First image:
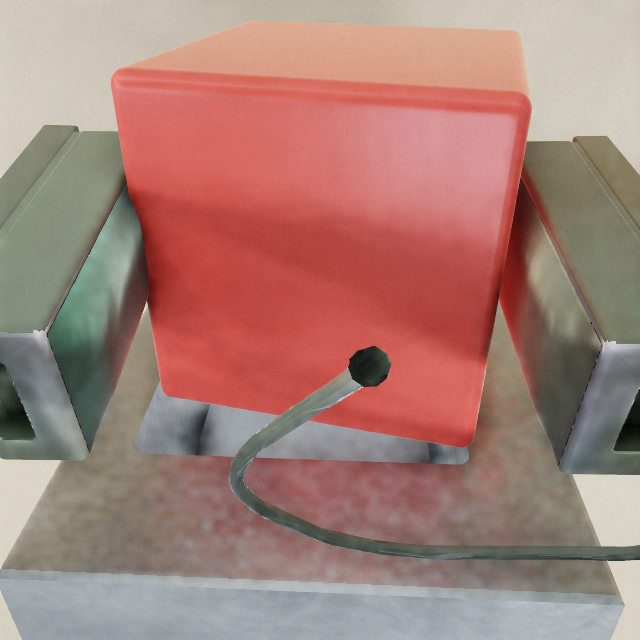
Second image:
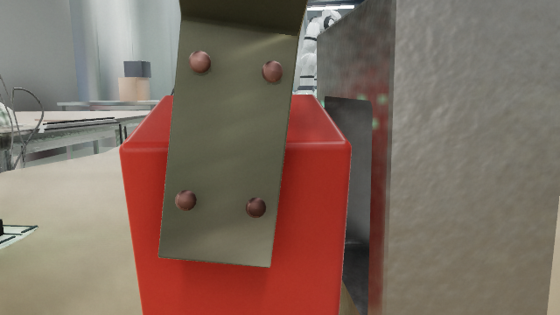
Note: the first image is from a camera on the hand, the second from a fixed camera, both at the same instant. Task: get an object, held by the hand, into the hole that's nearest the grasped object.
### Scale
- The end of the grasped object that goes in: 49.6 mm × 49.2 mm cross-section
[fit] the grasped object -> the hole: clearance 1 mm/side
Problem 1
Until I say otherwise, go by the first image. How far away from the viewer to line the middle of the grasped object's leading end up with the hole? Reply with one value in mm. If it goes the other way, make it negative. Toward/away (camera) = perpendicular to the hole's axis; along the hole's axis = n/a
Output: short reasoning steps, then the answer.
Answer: The first image: leading end at (341, 339), hole at (308, 358)
The second image: leading end at (327, 194), hole at (341, 191)
Let g be the gap along the axis, d the offset away from the first image's camera, and s the offset to the right in the first image
s ≈ 6.1 mm
In the first image it looks 3.5 mm out along the axis: 0.81 g + 0.58 d - 0.02 s = 3.5
In the second image it looks 0.7 mm across the axis (down is positive): 0.98 d - 0.22 s = 0.7
Solving: g = 3.0 mm, d = 2.1 mm
Answer: -2.1
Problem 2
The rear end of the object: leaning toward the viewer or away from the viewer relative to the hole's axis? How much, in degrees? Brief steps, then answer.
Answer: If it were straight, the object would be seen about 56° from end-on
It's seen about 56° from end-on
Its rear end leans 56 - 56 = 0°
Answer: 0°
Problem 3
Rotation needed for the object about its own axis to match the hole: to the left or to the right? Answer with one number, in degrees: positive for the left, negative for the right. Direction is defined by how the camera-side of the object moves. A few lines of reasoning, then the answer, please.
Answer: Across its leading end, its midline runs from (217, 321) to (477, 358)
Matched to the hole, that would run from (209, 335) to (476, 342)
So it's rolled about 11° to the left
Answer: -11
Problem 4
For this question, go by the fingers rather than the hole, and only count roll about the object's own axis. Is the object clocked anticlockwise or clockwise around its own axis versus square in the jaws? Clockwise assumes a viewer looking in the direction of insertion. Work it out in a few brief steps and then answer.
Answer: Across its leading end, its midline runs from (217, 321) to (477, 358)
Square in the fingers, that would run from (209, 337) to (475, 340)
So it's rolled about 13° clockwise
Answer: clockwise
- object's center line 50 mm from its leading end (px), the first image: (348, 45)
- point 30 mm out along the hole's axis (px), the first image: (306, 204)
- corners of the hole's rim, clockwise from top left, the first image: (200, 287), (433, 293), (471, 464), (128, 453)
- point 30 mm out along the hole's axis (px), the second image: (233, 195)
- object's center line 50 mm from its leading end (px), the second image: (153, 199)
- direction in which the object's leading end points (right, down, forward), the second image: [1.00, -0.02, 0.08]
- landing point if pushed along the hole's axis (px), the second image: (336, 193)
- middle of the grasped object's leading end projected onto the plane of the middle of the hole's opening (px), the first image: (341, 352)
